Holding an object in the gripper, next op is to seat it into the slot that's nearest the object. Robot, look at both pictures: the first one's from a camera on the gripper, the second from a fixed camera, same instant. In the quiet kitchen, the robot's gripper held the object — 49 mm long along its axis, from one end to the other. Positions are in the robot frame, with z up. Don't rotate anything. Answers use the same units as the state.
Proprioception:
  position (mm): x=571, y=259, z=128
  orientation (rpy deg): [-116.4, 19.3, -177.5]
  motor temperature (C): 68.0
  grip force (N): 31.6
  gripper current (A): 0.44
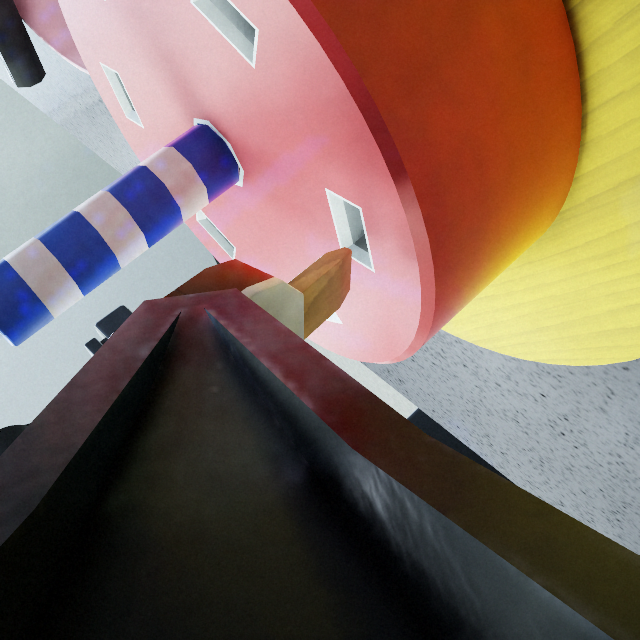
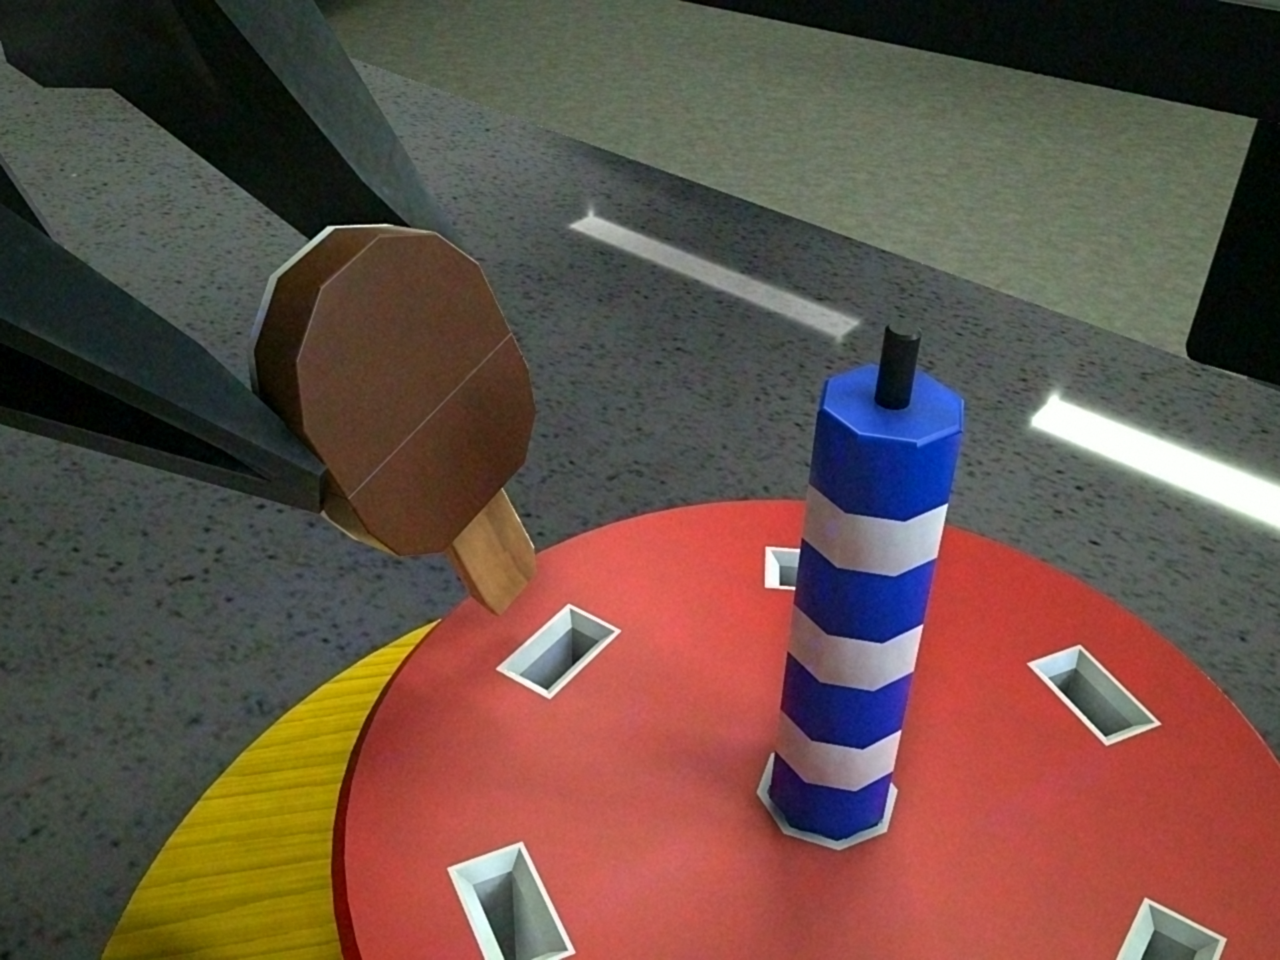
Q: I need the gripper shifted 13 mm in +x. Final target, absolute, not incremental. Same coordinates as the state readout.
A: x=584, y=259, z=128
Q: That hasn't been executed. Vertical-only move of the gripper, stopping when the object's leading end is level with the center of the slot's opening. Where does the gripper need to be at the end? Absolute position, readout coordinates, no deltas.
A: x=571, y=259, z=122
